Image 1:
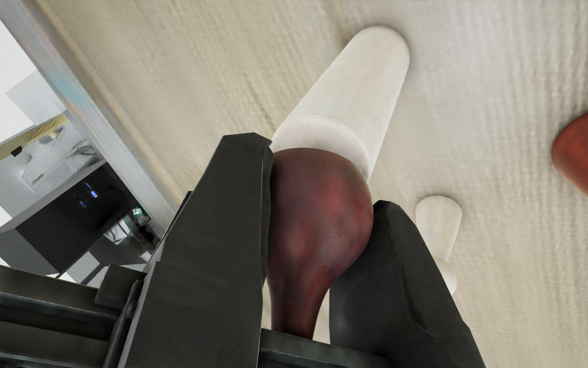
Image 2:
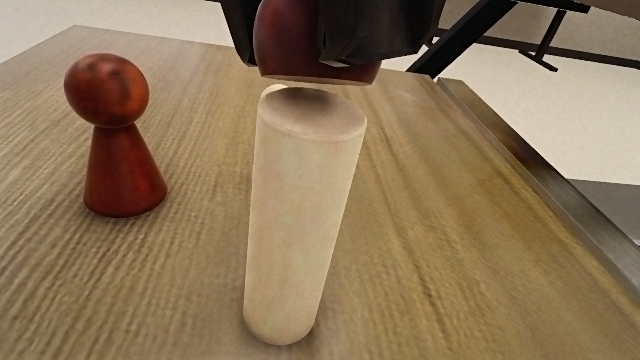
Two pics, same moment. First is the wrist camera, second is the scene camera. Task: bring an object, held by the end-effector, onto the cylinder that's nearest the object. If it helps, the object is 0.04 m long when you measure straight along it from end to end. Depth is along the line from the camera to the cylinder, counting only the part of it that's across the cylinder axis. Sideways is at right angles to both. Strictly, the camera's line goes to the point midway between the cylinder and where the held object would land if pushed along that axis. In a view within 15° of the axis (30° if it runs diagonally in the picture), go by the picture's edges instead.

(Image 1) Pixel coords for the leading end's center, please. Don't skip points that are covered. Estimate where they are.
x=309, y=181

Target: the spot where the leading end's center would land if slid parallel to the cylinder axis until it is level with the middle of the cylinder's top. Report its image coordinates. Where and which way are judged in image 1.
x=318, y=166

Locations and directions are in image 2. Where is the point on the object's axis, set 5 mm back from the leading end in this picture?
x=318, y=60

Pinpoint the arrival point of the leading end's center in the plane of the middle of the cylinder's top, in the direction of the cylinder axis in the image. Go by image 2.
x=312, y=107

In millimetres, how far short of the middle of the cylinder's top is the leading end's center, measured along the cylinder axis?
7.3 mm

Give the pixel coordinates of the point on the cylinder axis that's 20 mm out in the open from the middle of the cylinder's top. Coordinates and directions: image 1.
x=290, y=212

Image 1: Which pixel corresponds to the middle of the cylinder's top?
x=316, y=166

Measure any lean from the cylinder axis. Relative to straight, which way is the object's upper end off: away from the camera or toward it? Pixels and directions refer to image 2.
Its upper end is off away from the camera.

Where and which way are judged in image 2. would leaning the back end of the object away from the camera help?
no

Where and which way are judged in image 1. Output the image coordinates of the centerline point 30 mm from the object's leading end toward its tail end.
x=295, y=298

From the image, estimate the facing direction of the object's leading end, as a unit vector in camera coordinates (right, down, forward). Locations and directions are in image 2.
[-0.07, 0.97, 0.21]

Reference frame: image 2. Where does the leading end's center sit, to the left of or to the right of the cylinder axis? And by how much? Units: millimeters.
left, 0.4 mm

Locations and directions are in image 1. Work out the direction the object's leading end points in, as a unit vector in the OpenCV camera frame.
[0.12, -0.84, 0.53]

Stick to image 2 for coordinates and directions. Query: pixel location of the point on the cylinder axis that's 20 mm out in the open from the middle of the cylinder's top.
x=327, y=28

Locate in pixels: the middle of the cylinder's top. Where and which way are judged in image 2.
x=313, y=107

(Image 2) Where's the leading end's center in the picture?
x=316, y=80

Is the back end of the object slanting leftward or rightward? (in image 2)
It slants leftward.

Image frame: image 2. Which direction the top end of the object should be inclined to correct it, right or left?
It should be inclined to the right.
